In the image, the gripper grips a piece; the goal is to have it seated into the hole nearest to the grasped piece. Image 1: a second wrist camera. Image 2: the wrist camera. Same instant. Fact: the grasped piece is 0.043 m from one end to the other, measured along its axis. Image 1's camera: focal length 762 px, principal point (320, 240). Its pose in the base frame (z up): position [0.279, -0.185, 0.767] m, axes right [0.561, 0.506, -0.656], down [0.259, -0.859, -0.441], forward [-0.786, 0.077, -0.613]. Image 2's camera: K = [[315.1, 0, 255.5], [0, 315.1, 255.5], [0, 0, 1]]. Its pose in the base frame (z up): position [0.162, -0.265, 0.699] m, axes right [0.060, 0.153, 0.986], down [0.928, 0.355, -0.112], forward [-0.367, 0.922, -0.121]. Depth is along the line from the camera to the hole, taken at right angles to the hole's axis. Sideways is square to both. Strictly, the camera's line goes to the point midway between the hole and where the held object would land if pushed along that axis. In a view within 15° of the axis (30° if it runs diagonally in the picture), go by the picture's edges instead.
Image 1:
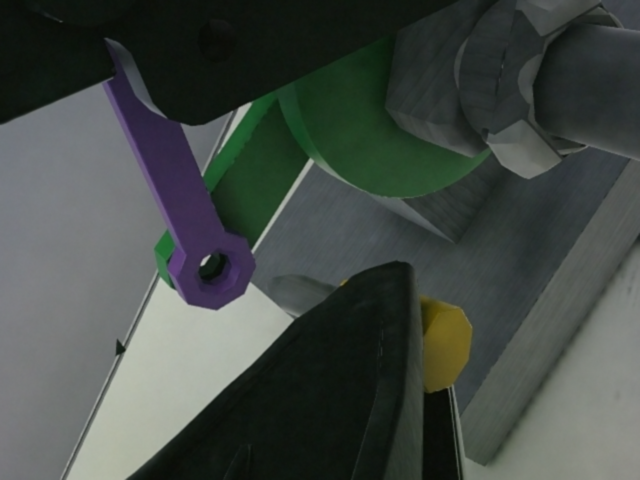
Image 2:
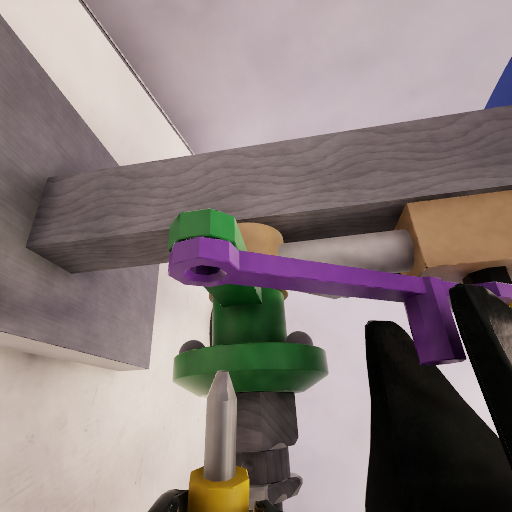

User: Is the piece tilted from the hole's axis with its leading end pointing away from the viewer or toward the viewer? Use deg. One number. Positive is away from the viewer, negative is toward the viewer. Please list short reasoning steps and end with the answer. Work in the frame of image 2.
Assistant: If it were straight, the piece would be seen about 84° from end-on
It's seen about 96° from end-on
Its tail end leans 96 - 84 = 12° away from the viewer, so its leading end points toward the viewer
So: -12
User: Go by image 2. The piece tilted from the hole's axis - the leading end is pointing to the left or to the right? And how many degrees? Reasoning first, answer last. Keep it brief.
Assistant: Leading end at (222, 370)
20 mm back along its center line: (219, 464)
If it were straight, that would be at (222, 469)
The difference has a component of 2.1 px to the left
At about 4.58 px/mm, that's 2.1 / 4.58 = 0.5 mm
Its tail end leans asin(0.5 / 20) = 1° that way, so its leading end points to the right
So: Right, 1 degree
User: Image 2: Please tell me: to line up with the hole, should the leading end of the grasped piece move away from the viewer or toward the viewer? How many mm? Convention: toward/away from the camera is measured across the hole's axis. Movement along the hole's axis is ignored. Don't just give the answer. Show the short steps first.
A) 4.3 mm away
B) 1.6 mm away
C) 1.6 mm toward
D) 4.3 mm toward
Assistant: Image 2: leading end at (222, 370), hole at (205, 274)
Image 1: leading end at (271, 284), hole at (217, 271)
Let g be the gap along the axis, d the offset away from image 2's camera, and s the offset to the right in image 2
s ≈ 4.8 mm
In image 2 it looks 23.3 mm out along the axis: 0.92 g + 0.38 d - 0.01 s = 23.3
In image 1 it looks -4.8 mm across the axis (down is positive): -0.99 d - 0.12 s = -4.8
Solving: g = 23.6 mm, d = 4.3 mm
So: D
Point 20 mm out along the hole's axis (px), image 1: (259, 307)
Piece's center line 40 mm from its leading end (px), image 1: (431, 345)
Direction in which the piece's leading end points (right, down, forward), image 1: [-0.67, -0.20, 0.72]
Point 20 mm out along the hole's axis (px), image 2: (202, 353)
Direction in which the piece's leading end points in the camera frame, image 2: [0.01, -0.97, 0.25]
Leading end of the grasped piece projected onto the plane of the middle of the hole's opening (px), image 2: (223, 280)
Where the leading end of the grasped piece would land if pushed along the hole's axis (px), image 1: (219, 244)
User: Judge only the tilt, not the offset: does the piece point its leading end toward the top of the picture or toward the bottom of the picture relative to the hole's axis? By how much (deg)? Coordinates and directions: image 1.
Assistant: Down, 12 degrees
